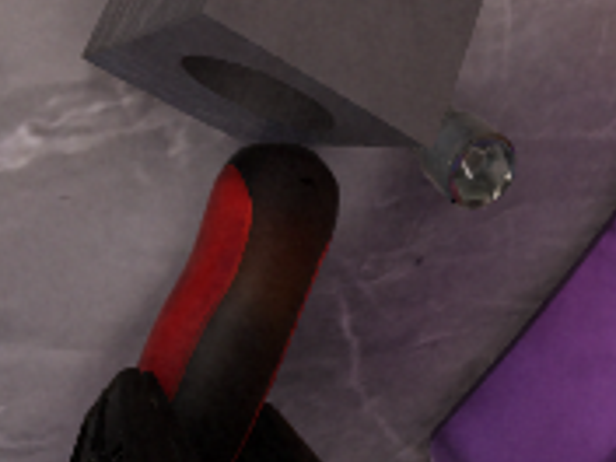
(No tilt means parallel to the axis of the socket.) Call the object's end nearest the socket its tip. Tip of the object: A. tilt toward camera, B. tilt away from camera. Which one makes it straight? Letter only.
A
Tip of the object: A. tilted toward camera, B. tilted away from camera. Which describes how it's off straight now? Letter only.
B
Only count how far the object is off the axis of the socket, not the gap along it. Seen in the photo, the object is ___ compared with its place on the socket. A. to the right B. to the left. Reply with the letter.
A
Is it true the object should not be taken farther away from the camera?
Yes
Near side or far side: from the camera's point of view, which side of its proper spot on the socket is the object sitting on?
Far side
